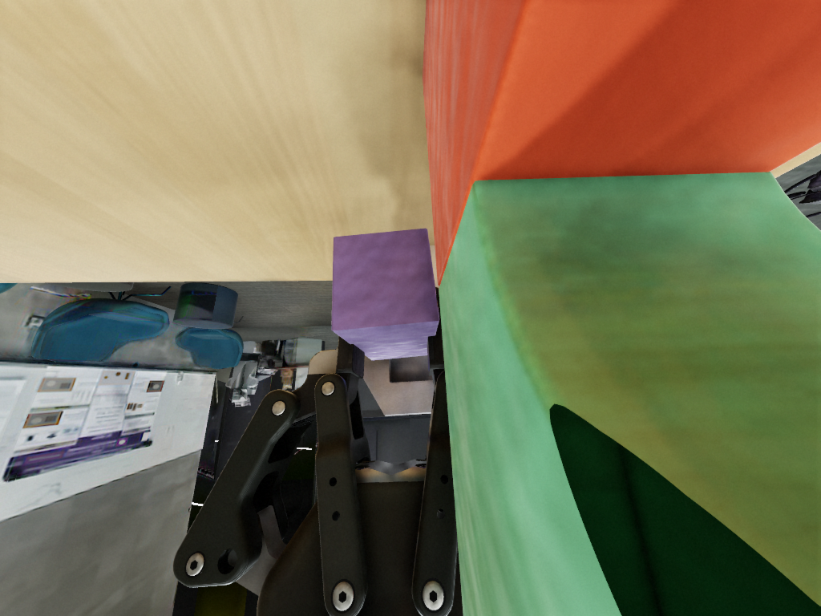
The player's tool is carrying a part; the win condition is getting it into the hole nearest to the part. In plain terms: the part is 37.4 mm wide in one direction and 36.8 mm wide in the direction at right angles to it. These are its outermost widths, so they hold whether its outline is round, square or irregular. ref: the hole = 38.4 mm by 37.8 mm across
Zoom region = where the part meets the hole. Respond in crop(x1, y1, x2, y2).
crop(300, 240, 500, 440)
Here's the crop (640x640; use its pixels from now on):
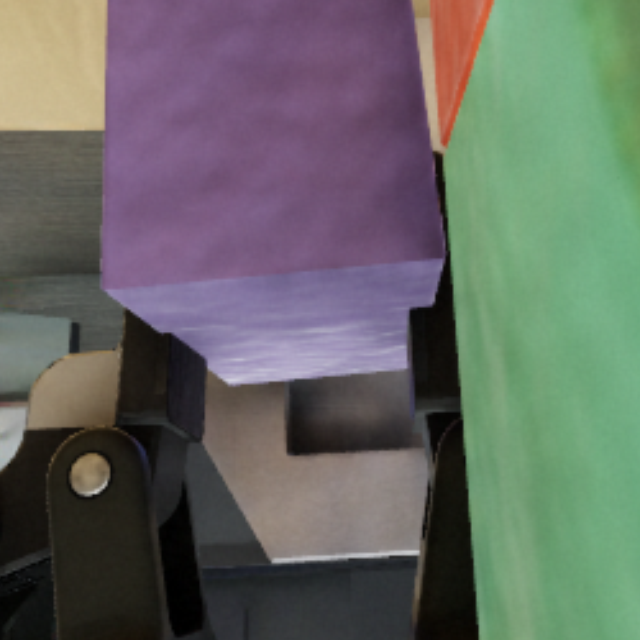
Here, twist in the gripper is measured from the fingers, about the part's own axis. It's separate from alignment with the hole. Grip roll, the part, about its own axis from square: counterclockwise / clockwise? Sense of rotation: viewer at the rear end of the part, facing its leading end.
Counterclockwise
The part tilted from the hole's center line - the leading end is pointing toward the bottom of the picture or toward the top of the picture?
Down
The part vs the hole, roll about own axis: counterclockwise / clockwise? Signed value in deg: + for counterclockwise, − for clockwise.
2
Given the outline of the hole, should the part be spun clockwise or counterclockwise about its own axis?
Clockwise
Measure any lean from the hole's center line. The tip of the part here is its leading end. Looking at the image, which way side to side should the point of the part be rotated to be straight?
Left
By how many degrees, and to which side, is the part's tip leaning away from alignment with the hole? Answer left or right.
2 degrees, right
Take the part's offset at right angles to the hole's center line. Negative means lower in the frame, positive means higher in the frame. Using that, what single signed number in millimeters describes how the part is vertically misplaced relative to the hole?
+13.2 mm
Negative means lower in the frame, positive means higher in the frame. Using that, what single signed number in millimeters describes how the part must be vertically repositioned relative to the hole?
-13.2 mm
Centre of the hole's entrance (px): (374, 353)
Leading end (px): (315, 283)
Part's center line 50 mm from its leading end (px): (288, 193)
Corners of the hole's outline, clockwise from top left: (280, 267), (457, 258), (475, 445), (286, 456)
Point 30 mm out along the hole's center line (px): (379, 333)
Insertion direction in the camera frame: [0.00, 0.28, 0.96]
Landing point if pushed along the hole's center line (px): (317, 290)
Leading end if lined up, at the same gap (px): (376, 349)
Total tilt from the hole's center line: 4°
